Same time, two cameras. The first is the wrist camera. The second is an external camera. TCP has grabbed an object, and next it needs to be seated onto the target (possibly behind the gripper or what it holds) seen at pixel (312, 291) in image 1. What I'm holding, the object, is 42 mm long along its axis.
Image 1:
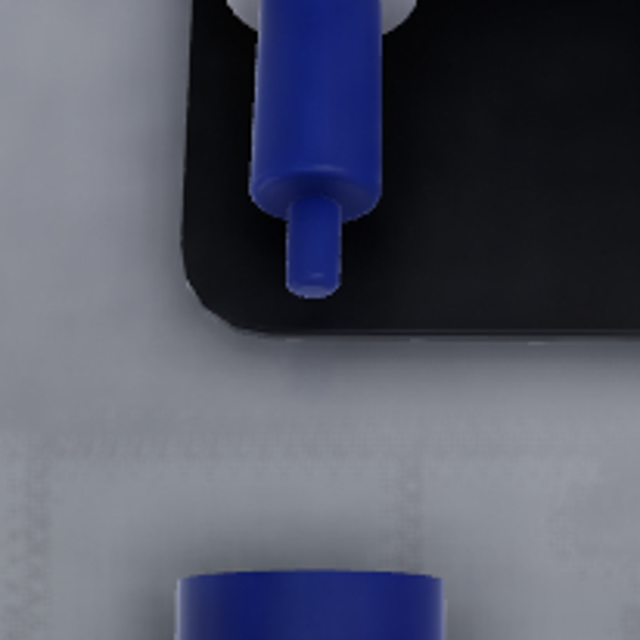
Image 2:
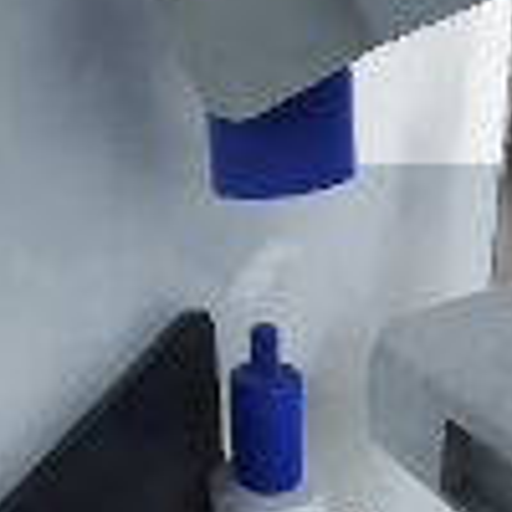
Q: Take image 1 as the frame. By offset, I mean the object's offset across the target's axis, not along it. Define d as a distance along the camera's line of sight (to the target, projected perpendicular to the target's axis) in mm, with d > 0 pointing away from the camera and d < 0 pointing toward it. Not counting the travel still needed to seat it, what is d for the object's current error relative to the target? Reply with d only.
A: -3.3
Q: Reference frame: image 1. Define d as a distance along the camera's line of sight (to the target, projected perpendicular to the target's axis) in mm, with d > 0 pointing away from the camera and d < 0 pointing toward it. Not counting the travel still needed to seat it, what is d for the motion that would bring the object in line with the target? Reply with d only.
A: 3.3
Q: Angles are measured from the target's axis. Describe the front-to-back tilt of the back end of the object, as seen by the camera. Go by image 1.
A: Leaning away from the camera
